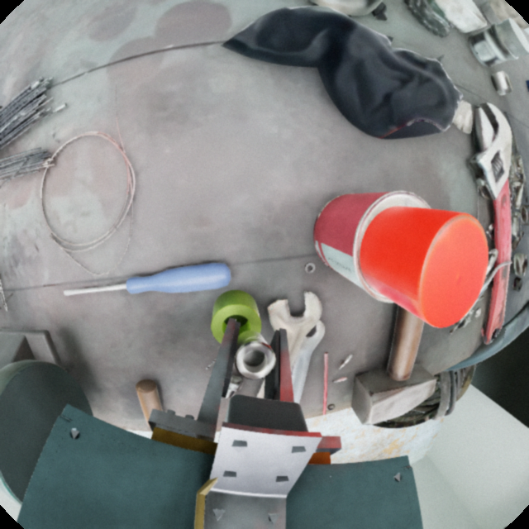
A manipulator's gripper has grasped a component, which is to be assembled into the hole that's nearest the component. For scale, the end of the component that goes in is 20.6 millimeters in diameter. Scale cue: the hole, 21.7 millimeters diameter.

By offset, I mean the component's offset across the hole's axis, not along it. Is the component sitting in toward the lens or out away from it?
out
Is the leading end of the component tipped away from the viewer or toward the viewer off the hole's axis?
Away
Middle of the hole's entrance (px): (236, 327)
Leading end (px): (250, 344)
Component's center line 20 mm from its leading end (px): (252, 351)
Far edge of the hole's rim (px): (237, 339)
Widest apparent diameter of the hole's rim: 29 px
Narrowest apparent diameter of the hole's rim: 25 px
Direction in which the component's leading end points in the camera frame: [-0.12, 0.12, 0.98]
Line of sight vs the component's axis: 12°
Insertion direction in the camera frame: [-0.13, -0.23, 0.96]
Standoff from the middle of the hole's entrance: 0.0199 m
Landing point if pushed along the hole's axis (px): (248, 330)
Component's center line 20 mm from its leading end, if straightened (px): (252, 361)
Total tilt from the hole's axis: 21°
